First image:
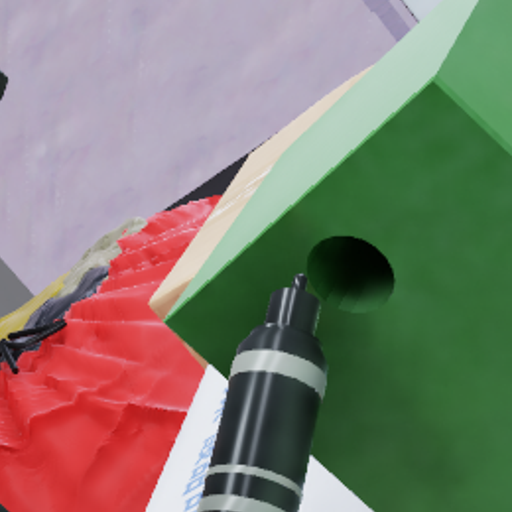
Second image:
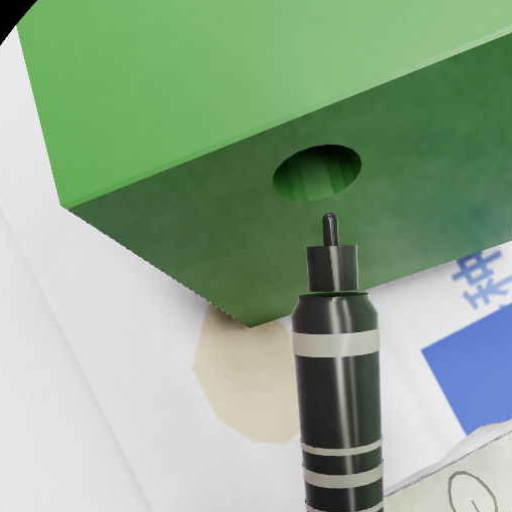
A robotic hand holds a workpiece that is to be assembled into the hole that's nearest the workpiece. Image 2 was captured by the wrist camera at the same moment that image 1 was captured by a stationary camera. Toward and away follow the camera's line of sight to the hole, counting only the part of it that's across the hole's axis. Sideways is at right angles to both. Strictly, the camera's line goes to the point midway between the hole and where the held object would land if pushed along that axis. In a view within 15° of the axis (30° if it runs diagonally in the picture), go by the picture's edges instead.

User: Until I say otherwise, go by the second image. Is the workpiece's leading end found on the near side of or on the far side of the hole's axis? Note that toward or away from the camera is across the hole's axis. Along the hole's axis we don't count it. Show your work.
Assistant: The second image: leading end at (329, 212), hole at (317, 174)
The first image: leading end at (301, 274), hole at (350, 274)
Let g be the gap along the axis, d the offset away from the second image's camera, and s the offset to the right in the second image
s ≈ 0.3 mm
In the second image it looks 4.6 mm out along the axis: 0.86 g + 0.5 d = 4.6
In the first image it looks -5.9 mm across the axis (right is positive): 0.9 d + 0.43 s = -5.9
Solving: g = 9.2 mm, d = -6.7 mm
Answer: Near side

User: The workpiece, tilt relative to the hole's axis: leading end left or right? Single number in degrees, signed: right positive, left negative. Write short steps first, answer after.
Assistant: Leading end at (329, 212)
30 mm back along its center line: (341, 429)
If it were straight, that would be at (387, 429)
The difference has a component of 47.4 px left
At about 7.07 px/mm, that's 47.4 / 7.07 = 6.7 mm
Its back end leans asin(6.7 / 30) = 13° that way, so its leading end points right
Answer: +13

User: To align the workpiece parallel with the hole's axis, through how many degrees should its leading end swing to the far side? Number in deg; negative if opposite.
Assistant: +24
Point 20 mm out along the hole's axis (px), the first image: (306, 355)
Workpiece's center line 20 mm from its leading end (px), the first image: (272, 405)
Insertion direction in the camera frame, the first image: [0.37, -0.53, 0.77]
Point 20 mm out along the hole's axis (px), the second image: (352, 306)
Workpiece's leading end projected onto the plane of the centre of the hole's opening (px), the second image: (312, 146)
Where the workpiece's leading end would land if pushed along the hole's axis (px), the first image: (322, 239)
